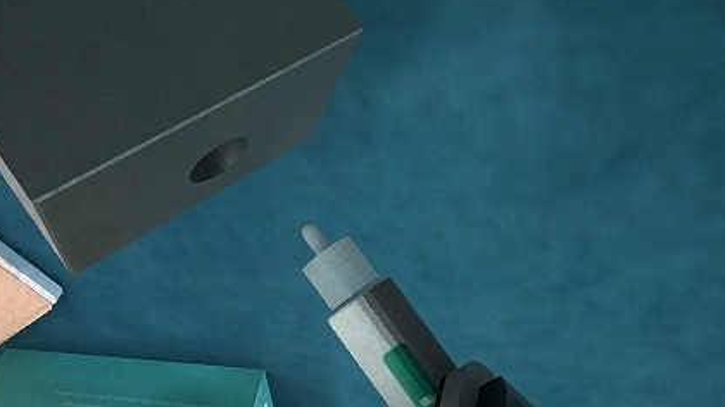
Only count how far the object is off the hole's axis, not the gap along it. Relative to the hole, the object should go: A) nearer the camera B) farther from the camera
B
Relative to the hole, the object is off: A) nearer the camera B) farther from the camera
A
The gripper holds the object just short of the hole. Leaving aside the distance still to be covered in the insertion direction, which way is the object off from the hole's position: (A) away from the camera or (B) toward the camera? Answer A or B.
B
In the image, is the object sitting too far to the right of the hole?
Yes
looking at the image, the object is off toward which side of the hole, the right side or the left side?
the right side
